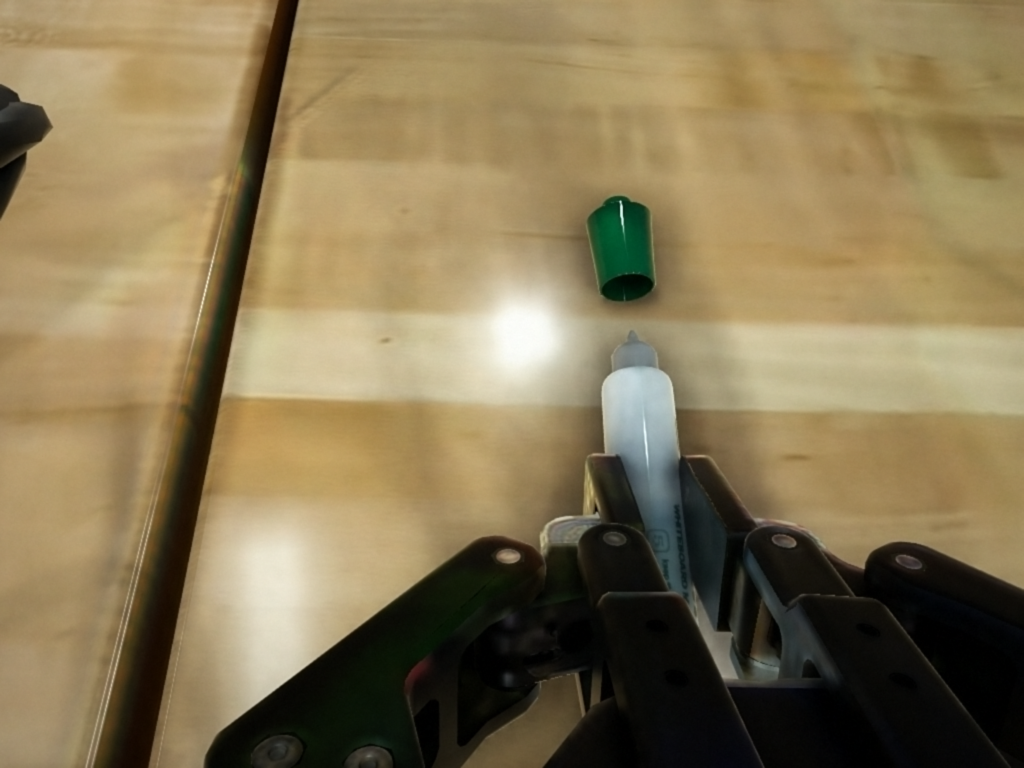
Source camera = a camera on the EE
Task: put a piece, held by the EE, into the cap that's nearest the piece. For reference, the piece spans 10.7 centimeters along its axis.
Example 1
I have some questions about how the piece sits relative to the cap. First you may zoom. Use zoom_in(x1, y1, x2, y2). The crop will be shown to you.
zoom_in(510, 220, 790, 500)
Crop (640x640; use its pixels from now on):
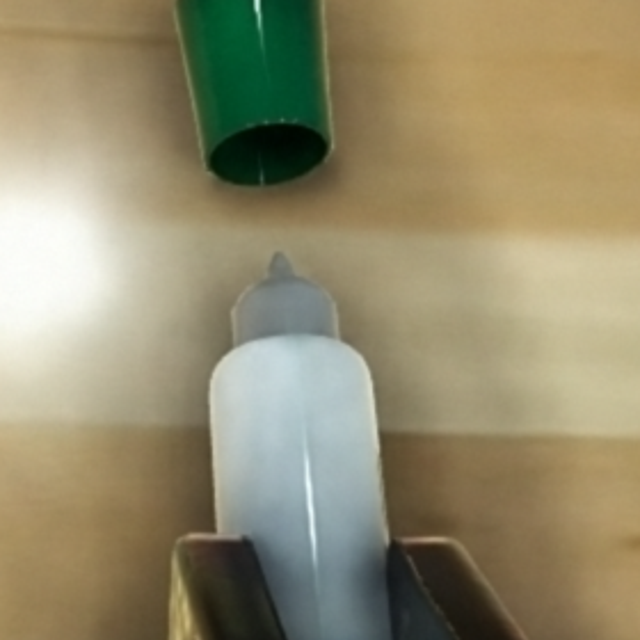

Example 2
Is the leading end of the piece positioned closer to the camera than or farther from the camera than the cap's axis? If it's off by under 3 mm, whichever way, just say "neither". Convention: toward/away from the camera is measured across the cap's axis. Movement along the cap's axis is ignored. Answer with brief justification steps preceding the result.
Leading end at (278, 254), cap at (268, 154)
Gap along the axis ≈ 12.0 mm
Pushed straight in, it lands at (267, 164)
Its miss has a component of 9.5 px farther from the camera
Scale that way ≈ 4.3 px/mm
Offset = 9.5 / 4.3 = 2.2 mm
Answer: neither

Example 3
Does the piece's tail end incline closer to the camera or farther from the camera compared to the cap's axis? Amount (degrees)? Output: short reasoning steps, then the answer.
Leading end at (278, 254)
30 mm back along its center line: (298, 491)
If it were straight, that would be at (310, 500)
The difference has a component of 8.8 px closer to the camera
At about 2.98 px/mm, that's 8.8 / 2.98 = 3.0 mm
Its tail end leans asin(3.0 / 30) = 6° that way, so its leading end points farther from the camera
Answer: 6 degrees closer

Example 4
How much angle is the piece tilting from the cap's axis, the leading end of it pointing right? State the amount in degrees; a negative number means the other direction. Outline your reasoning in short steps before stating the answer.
Leading end at (278, 254)
30 mm back along its center line: (298, 491)
If it were straight, that would be at (310, 500)
The difference has a component of 11.1 px left
At about 9.46 px/mm, that's 11.1 / 9.46 = 1.2 mm
Its tail end leans asin(1.2 / 30) = 2° that way, so its leading end points right
Answer: 2

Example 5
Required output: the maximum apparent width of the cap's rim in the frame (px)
119

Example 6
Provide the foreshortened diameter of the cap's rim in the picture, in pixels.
59

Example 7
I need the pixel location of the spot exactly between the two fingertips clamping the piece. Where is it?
(308, 621)

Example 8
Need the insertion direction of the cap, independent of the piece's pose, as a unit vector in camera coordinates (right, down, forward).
[-0.05, -0.92, 0.40]

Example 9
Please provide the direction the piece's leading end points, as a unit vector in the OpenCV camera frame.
[0.01, -0.88, 0.48]

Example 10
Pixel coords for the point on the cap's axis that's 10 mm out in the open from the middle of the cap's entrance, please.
(277, 229)

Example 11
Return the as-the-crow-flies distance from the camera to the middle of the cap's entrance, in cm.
19.5 cm
